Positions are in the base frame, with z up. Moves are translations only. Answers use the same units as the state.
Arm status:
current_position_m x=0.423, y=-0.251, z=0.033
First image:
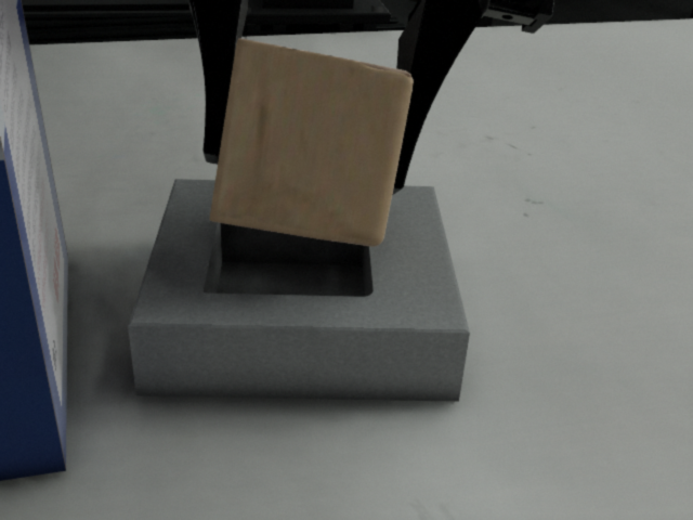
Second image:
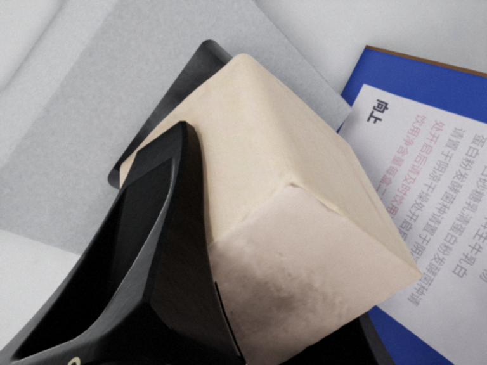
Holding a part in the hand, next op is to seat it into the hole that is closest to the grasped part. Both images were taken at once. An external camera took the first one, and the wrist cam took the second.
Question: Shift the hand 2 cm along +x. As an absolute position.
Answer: x=0.443, y=-0.251, z=0.033

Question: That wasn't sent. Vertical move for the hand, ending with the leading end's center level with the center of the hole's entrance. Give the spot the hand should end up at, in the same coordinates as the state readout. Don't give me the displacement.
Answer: x=0.423, y=-0.251, z=0.019
